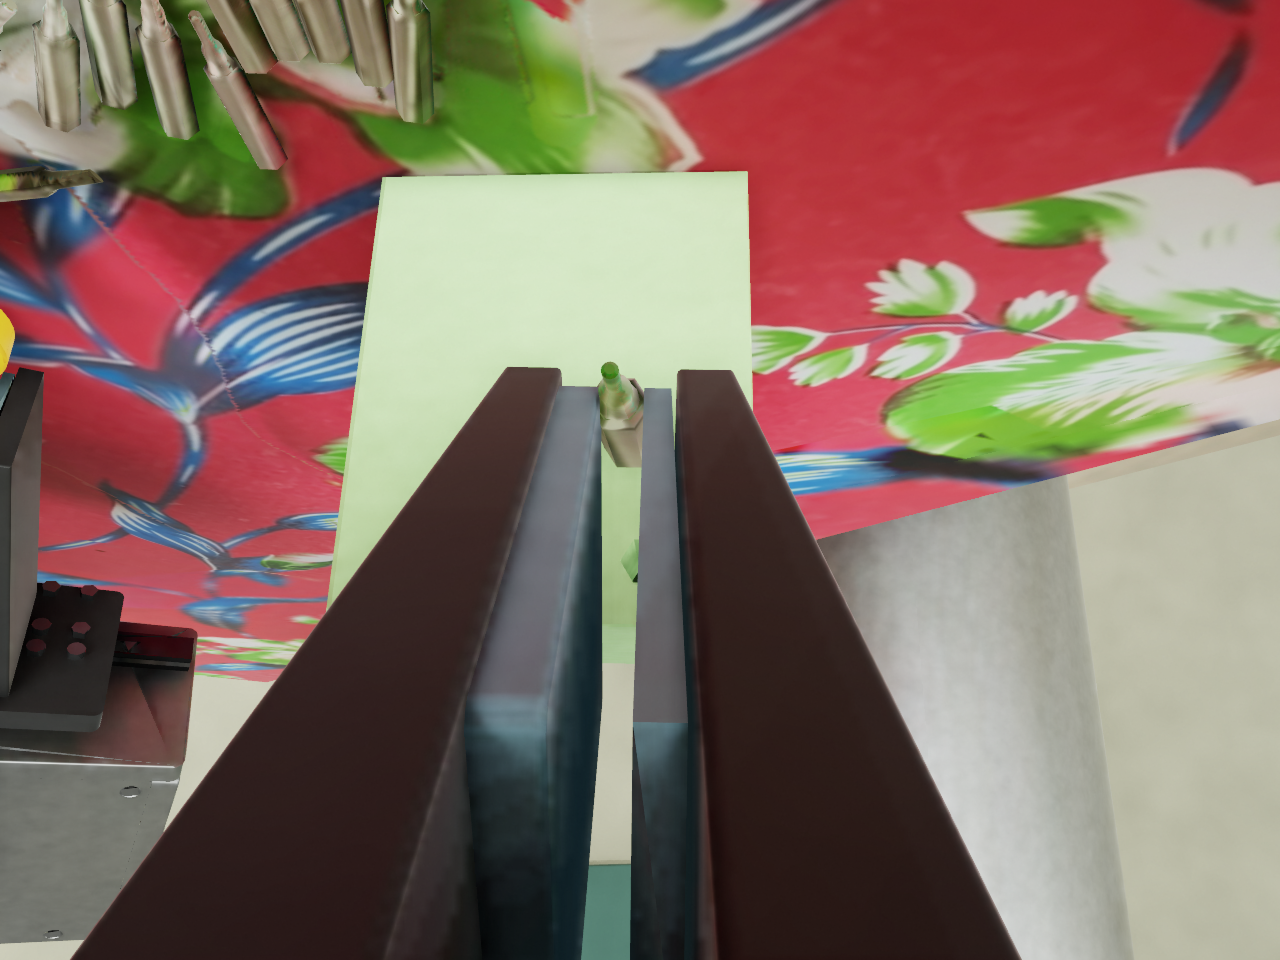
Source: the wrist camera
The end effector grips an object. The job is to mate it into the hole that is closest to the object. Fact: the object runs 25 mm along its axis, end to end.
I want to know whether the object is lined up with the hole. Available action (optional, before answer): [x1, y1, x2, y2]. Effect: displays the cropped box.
[390, 230, 880, 720]
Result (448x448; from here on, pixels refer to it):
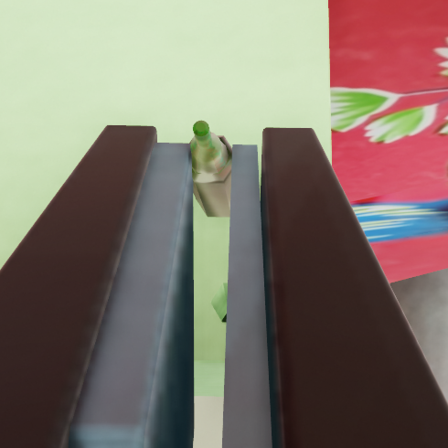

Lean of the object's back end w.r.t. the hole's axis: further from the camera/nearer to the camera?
Nearer

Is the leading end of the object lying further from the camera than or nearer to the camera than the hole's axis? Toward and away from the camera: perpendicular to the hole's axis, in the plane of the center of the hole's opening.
Further

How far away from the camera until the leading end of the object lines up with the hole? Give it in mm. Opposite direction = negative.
-2.7

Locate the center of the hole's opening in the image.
(234, 302)

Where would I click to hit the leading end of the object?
(220, 199)

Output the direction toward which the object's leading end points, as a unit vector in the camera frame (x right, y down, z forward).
[0.04, 0.17, 0.98]

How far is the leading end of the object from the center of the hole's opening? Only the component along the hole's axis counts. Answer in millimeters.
Can't tell exactly from nearly end-on: about 26 to 38 mm. A side view would settle it.

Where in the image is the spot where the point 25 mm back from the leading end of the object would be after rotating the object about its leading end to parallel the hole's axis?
(199, 73)

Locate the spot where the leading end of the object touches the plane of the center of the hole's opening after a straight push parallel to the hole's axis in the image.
(233, 282)

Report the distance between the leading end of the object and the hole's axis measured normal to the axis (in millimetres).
2.8 mm
